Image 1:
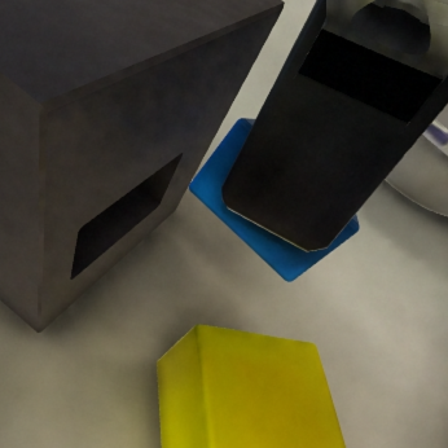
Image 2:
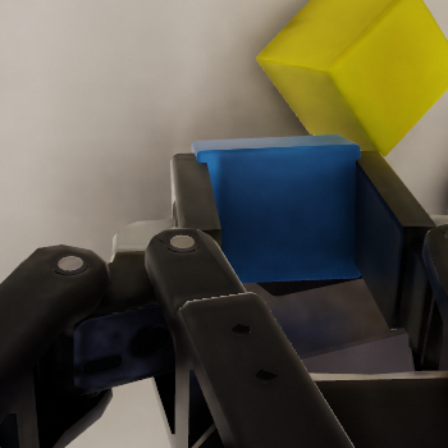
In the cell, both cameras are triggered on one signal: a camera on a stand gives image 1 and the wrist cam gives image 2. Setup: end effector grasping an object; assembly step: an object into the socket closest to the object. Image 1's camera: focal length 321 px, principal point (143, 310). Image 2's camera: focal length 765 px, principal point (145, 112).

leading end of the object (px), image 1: (232, 148)
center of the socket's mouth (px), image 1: (128, 215)
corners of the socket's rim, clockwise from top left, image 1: (78, 229), (184, 150), (158, 206), (69, 282)
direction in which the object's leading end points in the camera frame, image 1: [-0.72, -0.69, 0.02]
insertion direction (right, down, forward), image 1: [-0.76, -0.64, 0.06]
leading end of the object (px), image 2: (274, 271)
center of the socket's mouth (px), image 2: (321, 268)
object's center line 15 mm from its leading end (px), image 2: (273, 206)
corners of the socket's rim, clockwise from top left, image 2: (237, 268), (361, 243), (408, 268), (274, 297)
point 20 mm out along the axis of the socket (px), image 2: (321, 193)
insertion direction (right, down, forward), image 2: [0.05, 0.98, 0.19]
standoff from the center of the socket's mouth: 9.4 mm
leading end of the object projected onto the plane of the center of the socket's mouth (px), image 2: (275, 309)
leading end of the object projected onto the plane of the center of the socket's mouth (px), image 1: (201, 124)
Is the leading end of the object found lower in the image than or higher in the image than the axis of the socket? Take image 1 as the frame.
higher
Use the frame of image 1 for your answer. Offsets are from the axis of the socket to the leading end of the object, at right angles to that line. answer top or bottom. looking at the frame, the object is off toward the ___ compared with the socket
top
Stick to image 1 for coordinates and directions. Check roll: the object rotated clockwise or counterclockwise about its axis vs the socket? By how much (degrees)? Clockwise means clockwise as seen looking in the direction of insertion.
19.4 deg clockwise
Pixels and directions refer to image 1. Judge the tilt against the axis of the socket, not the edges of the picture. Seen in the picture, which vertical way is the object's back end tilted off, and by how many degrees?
Down, 4.3°
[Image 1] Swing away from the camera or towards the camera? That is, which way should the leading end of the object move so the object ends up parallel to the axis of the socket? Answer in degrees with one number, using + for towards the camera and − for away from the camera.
-1.0
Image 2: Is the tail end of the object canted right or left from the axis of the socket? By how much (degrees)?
0.5 deg left
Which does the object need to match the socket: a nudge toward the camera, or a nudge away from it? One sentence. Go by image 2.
It needs a nudge away from the camera.
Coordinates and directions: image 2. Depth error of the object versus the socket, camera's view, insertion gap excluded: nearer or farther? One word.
nearer
